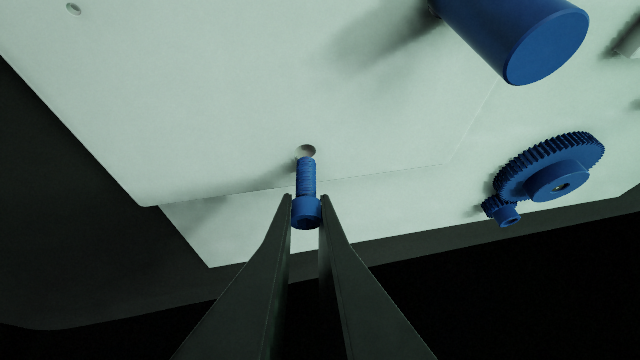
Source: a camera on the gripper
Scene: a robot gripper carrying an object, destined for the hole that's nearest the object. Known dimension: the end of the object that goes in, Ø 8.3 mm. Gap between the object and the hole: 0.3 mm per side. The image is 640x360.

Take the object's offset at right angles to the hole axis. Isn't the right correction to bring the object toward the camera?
Yes
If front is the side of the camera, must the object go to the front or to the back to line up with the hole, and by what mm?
To the front, 3 mm.
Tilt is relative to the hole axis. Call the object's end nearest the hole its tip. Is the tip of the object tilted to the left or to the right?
The tip is tilted to the right.
